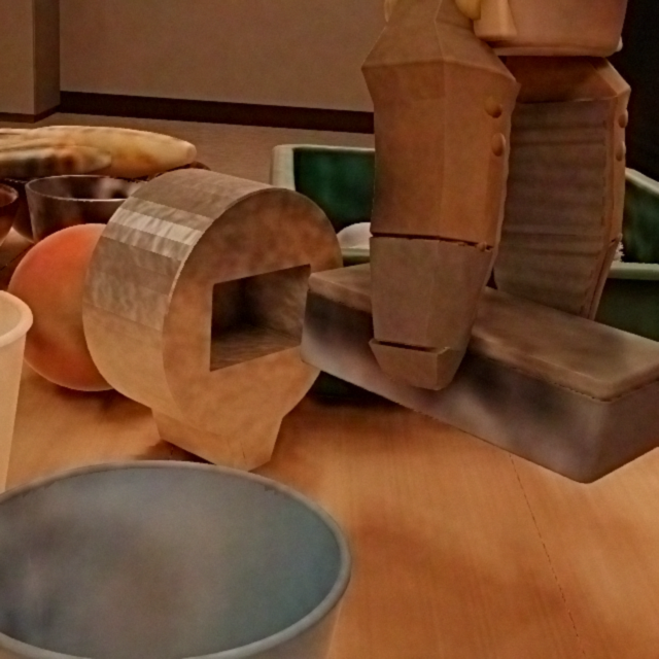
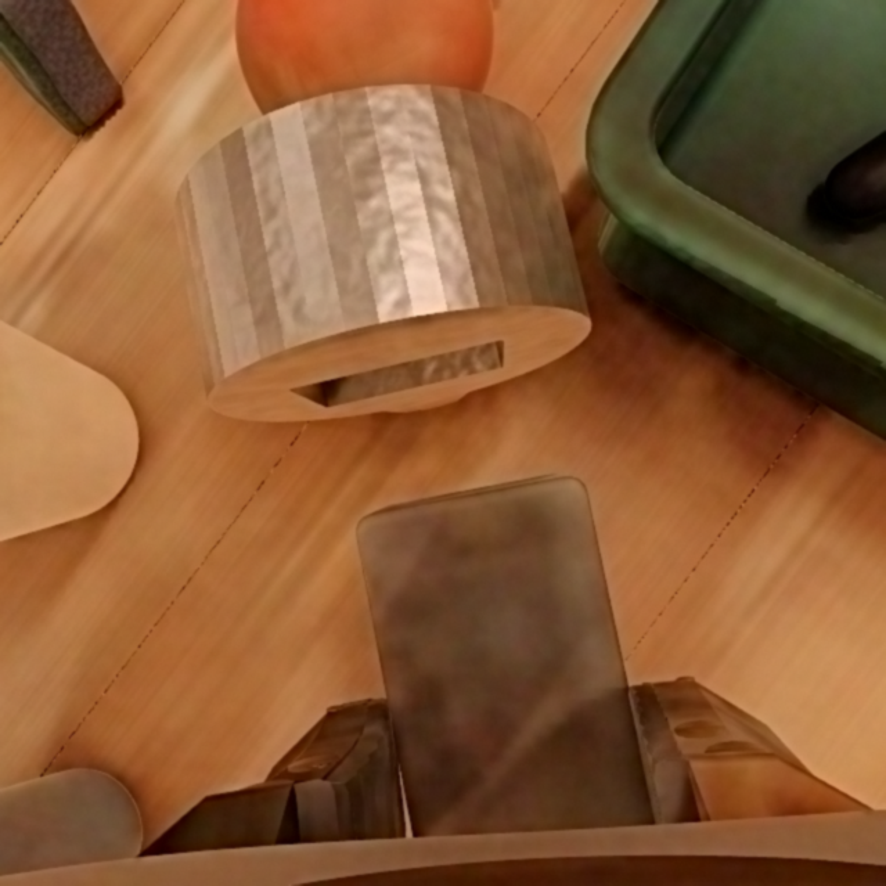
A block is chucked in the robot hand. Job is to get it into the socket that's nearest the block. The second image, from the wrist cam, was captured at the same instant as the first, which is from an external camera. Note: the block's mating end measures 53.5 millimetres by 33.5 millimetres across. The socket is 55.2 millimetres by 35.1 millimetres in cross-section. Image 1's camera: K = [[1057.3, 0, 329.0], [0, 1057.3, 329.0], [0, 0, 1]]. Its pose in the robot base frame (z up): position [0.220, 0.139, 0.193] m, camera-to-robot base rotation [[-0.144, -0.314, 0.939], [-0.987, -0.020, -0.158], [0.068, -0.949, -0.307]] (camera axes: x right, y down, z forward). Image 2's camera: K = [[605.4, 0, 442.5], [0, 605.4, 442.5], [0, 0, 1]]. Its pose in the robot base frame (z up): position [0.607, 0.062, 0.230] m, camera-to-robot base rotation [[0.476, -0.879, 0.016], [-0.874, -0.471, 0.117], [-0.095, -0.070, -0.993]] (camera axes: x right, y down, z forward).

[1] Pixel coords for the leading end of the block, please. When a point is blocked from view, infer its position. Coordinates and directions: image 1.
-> (347, 305)
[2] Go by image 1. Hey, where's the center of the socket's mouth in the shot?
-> (262, 315)
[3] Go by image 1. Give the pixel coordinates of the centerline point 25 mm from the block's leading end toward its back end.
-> (397, 325)
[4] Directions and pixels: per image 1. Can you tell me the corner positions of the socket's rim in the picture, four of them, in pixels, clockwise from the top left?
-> (212, 284), (311, 263), (305, 343), (209, 372)
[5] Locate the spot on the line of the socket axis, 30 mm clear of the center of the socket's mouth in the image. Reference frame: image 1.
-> (318, 334)
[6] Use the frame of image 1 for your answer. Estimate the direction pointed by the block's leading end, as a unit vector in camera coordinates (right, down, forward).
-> [-0.74, -0.30, 0.61]
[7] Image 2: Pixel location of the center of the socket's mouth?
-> (405, 377)
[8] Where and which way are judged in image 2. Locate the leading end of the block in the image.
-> (468, 492)
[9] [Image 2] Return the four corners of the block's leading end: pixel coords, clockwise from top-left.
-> (355, 517), (380, 506), (561, 471), (580, 473)
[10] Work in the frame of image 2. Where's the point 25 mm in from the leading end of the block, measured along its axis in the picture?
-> (487, 590)
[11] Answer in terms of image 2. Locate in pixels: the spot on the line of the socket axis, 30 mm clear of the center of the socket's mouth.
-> (427, 484)
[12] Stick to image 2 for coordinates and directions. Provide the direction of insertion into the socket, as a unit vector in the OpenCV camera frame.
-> [-0.21, -0.97, 0.09]
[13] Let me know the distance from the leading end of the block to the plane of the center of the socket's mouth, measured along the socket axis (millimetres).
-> 34
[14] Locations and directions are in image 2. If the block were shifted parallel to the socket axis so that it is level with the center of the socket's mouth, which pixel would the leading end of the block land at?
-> (439, 360)
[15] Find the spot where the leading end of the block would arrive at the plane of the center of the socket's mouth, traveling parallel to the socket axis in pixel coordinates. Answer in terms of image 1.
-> (282, 285)
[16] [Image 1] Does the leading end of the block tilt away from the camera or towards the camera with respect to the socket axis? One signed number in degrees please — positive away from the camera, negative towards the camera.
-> 0
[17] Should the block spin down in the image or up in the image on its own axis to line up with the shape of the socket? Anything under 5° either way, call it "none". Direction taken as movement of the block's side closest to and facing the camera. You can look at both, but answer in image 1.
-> none
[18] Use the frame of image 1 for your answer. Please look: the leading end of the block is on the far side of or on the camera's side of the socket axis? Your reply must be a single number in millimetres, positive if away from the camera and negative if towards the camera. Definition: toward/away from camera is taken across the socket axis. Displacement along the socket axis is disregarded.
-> 6
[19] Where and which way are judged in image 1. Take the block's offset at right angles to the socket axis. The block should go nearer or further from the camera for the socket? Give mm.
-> Nearer, 6 mm.
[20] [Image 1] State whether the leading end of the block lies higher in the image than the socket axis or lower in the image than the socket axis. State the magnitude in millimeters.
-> 14 mm higher
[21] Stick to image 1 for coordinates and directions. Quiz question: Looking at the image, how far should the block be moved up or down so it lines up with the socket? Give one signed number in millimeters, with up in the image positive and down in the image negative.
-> -14 mm
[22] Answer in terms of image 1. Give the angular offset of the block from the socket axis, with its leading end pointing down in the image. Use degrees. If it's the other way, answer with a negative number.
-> -3
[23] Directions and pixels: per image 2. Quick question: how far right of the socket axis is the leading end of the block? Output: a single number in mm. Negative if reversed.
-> 10
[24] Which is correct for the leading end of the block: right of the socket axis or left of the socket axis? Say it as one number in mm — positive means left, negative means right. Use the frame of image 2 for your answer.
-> -10
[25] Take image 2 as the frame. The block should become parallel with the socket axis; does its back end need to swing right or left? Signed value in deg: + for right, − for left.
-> 1
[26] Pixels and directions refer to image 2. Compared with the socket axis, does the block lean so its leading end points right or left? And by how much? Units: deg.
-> 1° right
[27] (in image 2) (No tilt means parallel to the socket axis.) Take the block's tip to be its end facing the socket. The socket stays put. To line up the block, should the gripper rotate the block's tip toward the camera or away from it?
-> Rotate the tip 3° away from the camera.
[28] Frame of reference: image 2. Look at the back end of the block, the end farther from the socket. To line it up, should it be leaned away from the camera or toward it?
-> Toward it
